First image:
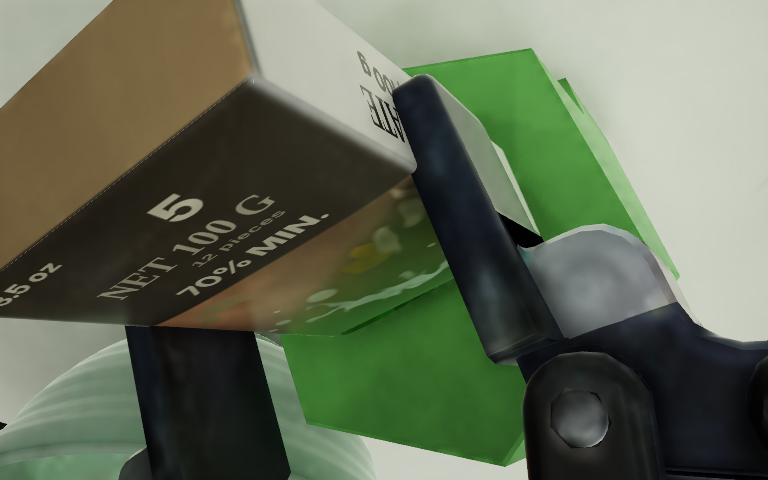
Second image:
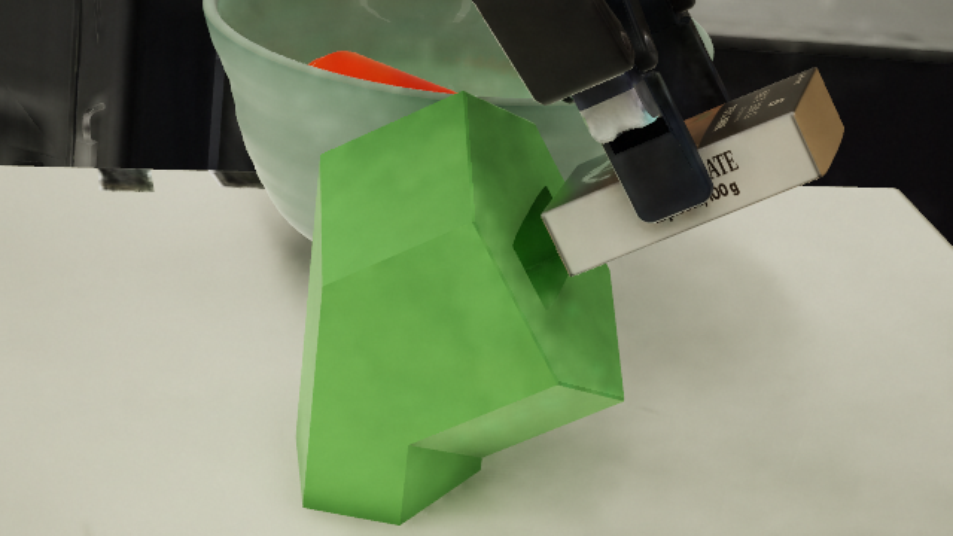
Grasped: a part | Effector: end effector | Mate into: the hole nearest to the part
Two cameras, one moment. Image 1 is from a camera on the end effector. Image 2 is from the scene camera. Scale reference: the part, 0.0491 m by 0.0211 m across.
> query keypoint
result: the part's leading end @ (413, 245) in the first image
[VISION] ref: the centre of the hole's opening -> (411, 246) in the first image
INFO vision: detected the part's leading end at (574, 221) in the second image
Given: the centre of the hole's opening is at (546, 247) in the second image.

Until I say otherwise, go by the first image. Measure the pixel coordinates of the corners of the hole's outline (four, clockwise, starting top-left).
(313, 255), (485, 144), (531, 234), (343, 340)

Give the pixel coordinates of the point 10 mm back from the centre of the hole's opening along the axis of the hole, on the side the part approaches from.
(388, 239)

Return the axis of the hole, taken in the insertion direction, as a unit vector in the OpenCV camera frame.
[0.52, 0.15, 0.84]

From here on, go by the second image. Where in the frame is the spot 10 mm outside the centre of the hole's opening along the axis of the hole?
(578, 233)

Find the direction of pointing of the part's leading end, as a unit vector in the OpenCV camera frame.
[-0.87, 0.35, 0.34]

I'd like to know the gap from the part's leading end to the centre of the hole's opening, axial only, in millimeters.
12.3

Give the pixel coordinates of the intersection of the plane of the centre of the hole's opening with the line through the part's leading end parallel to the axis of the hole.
(534, 238)

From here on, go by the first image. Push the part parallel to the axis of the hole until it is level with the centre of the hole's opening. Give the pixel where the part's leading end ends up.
(440, 253)

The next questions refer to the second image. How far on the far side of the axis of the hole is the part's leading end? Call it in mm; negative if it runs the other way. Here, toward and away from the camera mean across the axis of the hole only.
-6.8

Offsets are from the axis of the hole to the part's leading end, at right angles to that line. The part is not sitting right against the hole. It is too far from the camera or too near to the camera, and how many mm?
Too near to the camera, by 6.8 mm.

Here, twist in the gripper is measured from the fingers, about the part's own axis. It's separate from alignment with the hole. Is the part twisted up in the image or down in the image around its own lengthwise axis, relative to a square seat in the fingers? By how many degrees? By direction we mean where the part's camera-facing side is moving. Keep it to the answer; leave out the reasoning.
2° up

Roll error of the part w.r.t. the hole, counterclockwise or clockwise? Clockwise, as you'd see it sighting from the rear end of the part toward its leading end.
clockwise

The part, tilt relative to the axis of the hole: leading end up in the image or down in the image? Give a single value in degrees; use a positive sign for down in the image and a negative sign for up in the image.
-1

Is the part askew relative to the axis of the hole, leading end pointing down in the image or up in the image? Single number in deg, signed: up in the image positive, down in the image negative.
+1

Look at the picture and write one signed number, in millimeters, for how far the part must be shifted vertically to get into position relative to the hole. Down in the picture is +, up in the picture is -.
+3.5 mm

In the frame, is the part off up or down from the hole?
up

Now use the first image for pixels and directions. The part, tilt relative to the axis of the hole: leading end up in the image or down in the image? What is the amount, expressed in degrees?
1° down
